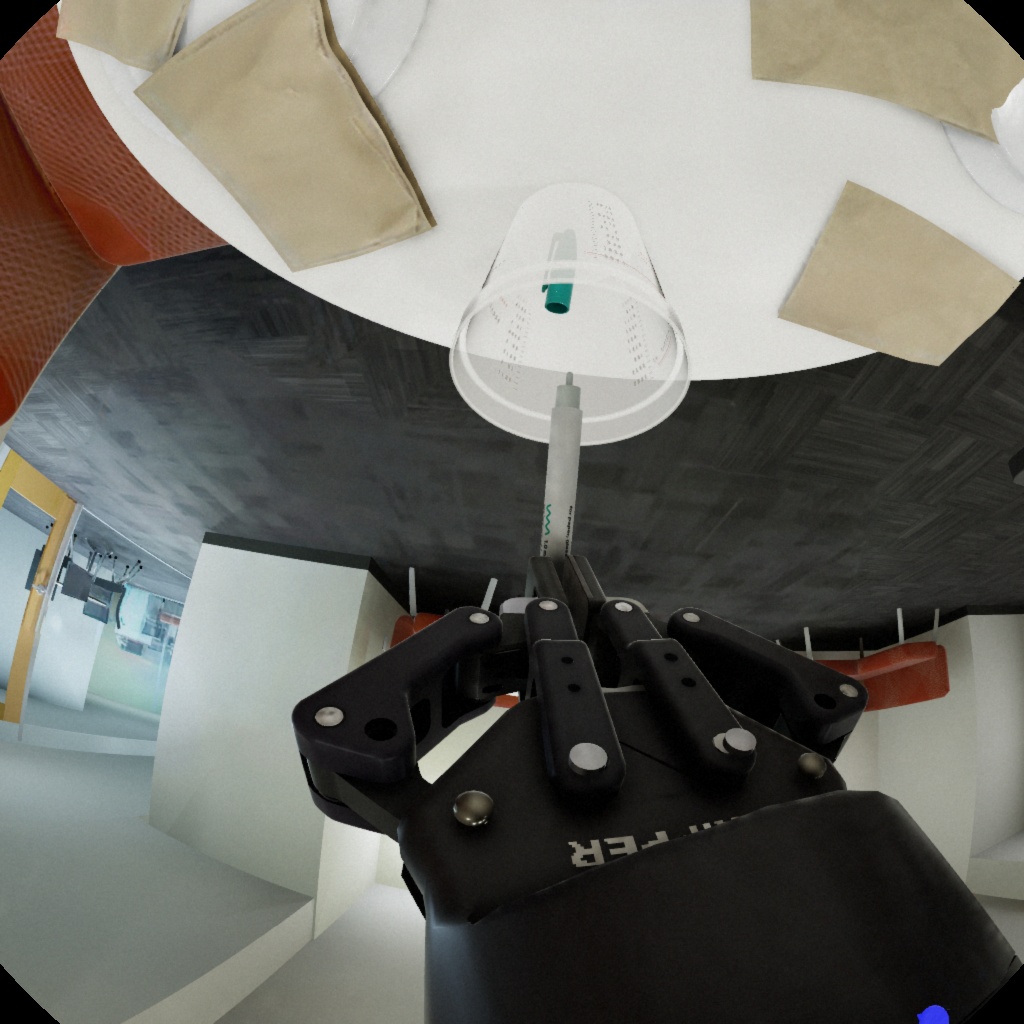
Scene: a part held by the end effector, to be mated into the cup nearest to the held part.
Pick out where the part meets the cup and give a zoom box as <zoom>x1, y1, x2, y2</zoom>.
<zoom>400, 180, 850, 630</zoom>
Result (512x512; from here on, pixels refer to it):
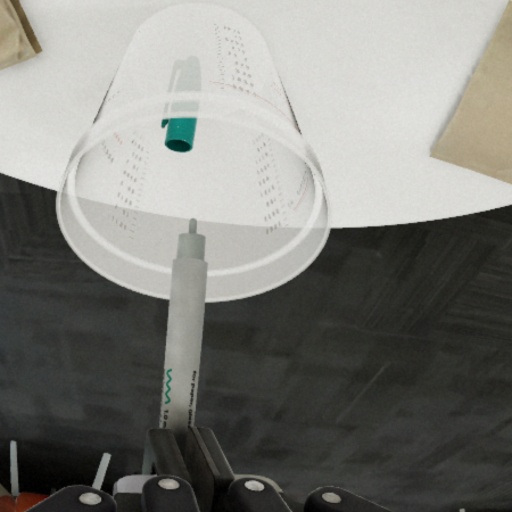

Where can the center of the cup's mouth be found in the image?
[193, 225]

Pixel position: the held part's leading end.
[193, 218]

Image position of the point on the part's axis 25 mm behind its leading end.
[188, 290]

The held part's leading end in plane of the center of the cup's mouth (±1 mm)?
Yes

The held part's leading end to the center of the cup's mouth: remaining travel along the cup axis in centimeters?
0.04 cm

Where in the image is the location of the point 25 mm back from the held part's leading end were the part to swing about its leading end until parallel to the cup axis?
[190, 277]

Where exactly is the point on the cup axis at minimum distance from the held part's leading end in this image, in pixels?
[193, 226]

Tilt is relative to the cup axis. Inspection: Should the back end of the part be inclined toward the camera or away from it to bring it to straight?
The back end should be inclined 25.2° toward the camera.

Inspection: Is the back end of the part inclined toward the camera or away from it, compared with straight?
The back end is inclined 25.2° away from the camera.

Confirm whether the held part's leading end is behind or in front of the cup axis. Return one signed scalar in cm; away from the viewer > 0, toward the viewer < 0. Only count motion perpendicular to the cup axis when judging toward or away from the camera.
-0.42

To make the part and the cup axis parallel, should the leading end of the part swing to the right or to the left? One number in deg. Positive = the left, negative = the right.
1.3
